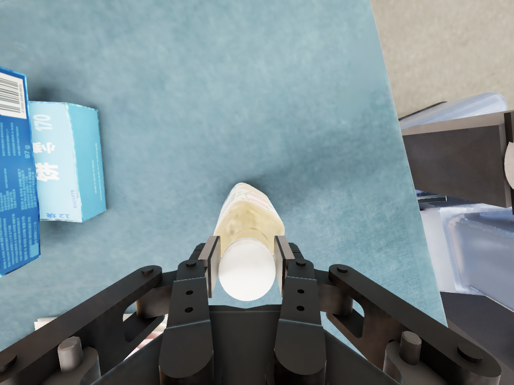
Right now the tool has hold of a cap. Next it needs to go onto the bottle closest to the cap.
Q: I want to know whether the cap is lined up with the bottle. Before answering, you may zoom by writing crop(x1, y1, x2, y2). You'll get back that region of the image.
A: crop(190, 220, 300, 330)
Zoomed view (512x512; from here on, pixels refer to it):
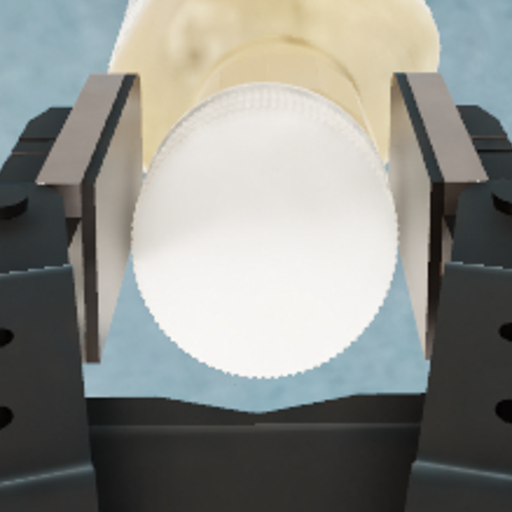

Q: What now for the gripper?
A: Tilt the cap's tail end 15° away from the viewer, pivoting on its leading end. Shift the cap 3 mm to the right. Then push it straight on.

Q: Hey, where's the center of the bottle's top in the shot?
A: (283, 179)

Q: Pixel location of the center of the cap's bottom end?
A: (266, 208)

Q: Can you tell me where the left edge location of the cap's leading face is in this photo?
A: (140, 221)

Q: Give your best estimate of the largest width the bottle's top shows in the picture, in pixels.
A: 200 px

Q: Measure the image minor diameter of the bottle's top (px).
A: 184 px

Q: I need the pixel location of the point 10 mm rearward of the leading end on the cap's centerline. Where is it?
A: (265, 224)

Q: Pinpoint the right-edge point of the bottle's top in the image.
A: (382, 168)

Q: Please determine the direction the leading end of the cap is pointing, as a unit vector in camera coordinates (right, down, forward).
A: [-0.04, 0.09, 1.00]

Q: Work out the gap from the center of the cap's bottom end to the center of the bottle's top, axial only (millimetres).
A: 9 mm

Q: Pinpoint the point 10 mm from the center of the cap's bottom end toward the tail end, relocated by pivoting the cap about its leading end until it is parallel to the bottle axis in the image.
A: (268, 242)

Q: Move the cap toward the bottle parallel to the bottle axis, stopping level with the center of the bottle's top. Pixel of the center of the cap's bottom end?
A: (264, 179)

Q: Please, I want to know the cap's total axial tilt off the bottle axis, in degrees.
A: 15°
